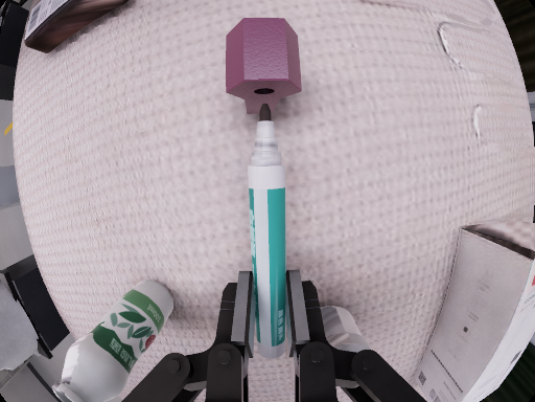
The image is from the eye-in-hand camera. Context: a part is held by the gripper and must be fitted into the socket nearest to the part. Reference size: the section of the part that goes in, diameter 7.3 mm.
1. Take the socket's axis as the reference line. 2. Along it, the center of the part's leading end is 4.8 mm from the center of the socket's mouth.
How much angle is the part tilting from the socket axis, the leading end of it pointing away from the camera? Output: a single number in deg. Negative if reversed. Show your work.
If it were straight, the part would be seen about 76° from end-on
It's seen about 75° from end-on
Its rear end leans 76 - 75 = 1° towards the camera, so its leading end points away from the camera
So: +1
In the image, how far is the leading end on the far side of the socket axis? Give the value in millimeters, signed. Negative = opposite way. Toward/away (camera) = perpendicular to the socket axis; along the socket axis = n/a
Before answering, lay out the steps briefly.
Leading end at [264, 103], socket at [264, 91]
Gap along the axis ≈ 4.8 mm
Pushed straight in, it lands at [264, 93]
Its miss has a component of 1.6 px away from the camera
Scale that way ≈ 0.67 px/mm
Offset = 1.6 / 0.67 = 2.4 mm
So: +2.4
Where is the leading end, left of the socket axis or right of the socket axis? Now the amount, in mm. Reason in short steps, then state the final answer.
Leading end at [264, 103], socket at [264, 91]
Gap along the axis ≈ 4.8 mm
Pushed straight in, it lands at [264, 93]
Its miss has a component of 0.2 px right
Scale that way ≈ 2.38 px/mm
Offset = 0.2 / 2.38 = 0.1 mm
So: Right, 0.1 mm
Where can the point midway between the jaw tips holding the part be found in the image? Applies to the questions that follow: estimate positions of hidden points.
[269, 292]
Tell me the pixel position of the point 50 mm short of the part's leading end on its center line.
[268, 219]
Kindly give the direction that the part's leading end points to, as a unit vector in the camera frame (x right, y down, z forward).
[-0.03, -0.99, -0.17]
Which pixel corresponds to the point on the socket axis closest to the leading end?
[264, 102]
